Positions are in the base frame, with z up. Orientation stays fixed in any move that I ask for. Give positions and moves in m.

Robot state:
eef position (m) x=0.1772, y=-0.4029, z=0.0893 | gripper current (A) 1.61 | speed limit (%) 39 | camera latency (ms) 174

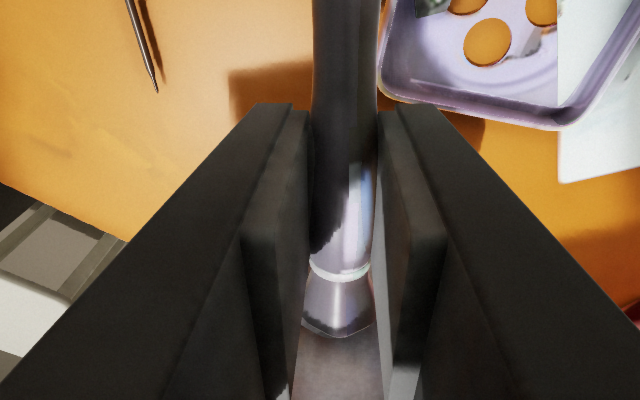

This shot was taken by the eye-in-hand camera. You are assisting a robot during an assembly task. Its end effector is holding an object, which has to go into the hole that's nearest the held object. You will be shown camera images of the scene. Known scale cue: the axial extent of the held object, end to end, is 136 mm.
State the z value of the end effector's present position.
0.0893 m
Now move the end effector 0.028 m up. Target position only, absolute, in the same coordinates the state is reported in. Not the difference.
x=0.1772, y=-0.4029, z=0.1173
